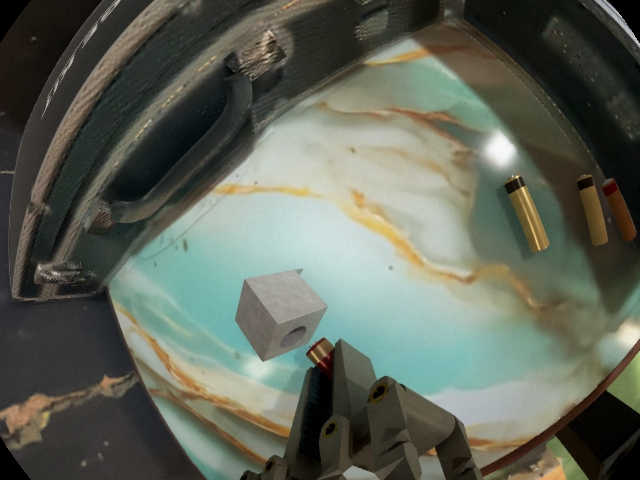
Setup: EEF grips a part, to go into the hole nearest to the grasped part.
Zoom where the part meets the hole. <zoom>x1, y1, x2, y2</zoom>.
<zoom>260, 290, 360, 390</zoom>
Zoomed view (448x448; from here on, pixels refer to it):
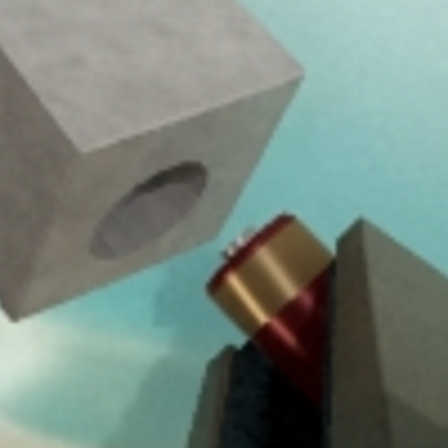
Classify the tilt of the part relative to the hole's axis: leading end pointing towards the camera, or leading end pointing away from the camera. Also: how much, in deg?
towards, 13°
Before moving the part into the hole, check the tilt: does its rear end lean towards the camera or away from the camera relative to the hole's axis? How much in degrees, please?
away, 13°
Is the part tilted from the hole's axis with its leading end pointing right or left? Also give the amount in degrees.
left, 3°
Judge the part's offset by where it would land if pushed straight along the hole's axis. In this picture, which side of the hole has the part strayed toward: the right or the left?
It has strayed toward the right.
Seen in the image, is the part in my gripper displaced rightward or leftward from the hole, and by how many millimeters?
Rightward, 6 mm
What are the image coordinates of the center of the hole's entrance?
(150, 212)
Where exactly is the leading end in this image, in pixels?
(236, 240)
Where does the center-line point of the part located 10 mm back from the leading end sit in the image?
(296, 301)
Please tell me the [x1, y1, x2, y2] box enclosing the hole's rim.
[89, 162, 207, 260]
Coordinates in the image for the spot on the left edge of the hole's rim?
(92, 257)
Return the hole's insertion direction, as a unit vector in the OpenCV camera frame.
[-0.62, -0.55, 0.56]
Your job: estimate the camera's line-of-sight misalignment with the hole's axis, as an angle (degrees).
68°
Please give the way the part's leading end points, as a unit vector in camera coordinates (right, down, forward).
[-0.69, -0.63, 0.35]
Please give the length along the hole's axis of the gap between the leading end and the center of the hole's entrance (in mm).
10 mm
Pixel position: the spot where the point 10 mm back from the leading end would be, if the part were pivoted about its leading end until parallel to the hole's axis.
(291, 302)
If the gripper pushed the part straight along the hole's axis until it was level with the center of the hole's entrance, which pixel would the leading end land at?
(186, 181)
